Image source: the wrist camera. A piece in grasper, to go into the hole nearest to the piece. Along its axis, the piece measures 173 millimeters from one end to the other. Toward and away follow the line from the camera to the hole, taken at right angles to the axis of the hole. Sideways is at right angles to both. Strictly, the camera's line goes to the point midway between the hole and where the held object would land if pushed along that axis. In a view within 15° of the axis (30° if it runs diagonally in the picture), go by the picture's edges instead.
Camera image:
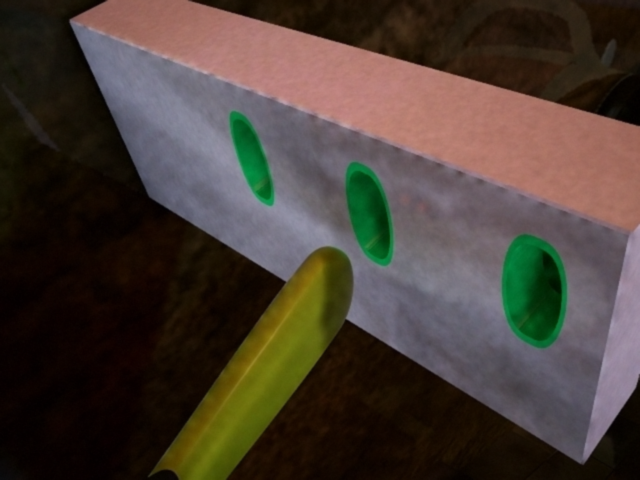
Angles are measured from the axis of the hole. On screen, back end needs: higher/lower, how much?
Higher, 9°
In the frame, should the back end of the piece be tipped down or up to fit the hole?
up
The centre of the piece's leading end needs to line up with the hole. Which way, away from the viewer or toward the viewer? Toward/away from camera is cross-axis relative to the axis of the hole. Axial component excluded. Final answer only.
toward
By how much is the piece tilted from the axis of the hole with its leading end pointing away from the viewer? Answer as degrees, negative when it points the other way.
8
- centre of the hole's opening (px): [369, 217]
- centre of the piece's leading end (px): [346, 264]
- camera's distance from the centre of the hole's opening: 14.4 cm
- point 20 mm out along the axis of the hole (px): [307, 271]
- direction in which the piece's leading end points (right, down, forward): [0.52, -0.64, 0.57]
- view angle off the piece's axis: 56 deg
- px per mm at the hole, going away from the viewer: 2.3
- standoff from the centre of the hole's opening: 9.1 mm
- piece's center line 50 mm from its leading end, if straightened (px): [171, 422]
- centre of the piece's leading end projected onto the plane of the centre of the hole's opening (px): [372, 240]
